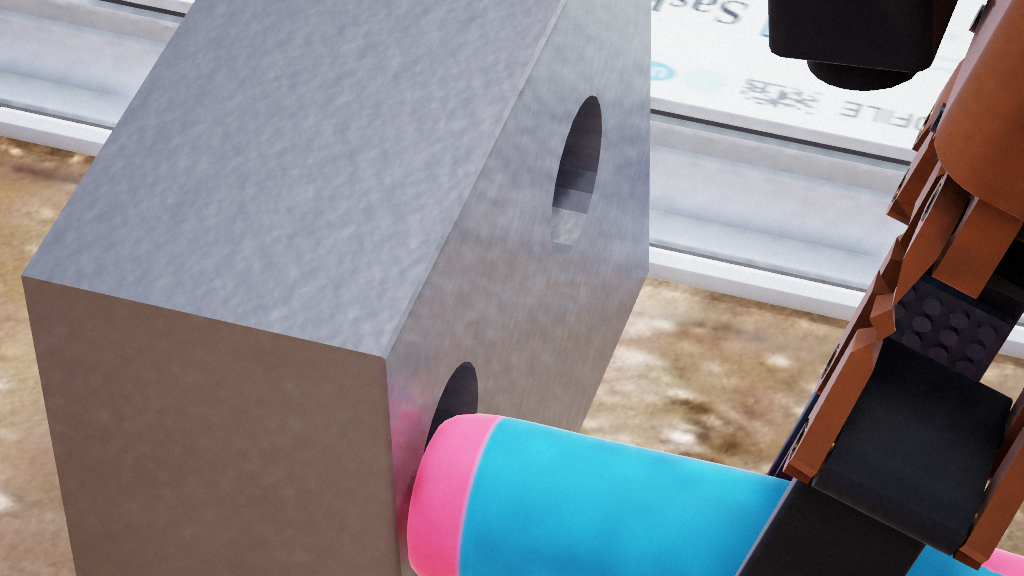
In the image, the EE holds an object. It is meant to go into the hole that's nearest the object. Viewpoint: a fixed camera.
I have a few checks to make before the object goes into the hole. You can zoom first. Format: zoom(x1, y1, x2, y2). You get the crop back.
zoom(310, 46, 840, 576)
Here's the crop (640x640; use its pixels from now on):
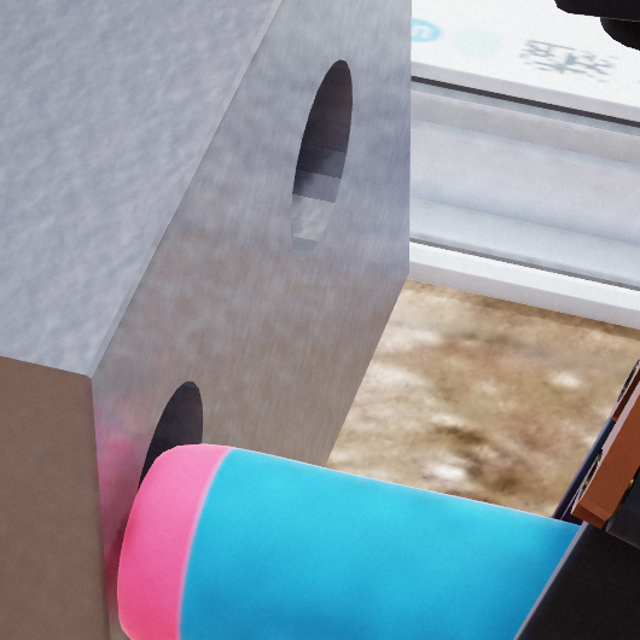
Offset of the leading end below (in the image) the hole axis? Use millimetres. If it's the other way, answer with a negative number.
+8
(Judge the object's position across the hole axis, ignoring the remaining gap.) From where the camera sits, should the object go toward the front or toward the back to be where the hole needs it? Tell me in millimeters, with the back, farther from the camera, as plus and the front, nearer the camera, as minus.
+16 mm
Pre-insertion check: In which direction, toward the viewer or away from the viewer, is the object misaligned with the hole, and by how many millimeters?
Toward the viewer, 16 mm
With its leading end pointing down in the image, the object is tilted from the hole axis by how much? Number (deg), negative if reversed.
+1
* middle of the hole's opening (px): [166, 489]
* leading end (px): [142, 541]
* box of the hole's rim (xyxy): [128, 381, 203, 597]
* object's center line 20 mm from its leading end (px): [277, 571]
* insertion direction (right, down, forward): [-0.95, -0.21, 0.24]
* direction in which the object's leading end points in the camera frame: [-0.96, -0.19, 0.22]
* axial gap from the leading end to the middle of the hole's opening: 2 mm
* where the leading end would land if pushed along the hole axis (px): [127, 538]
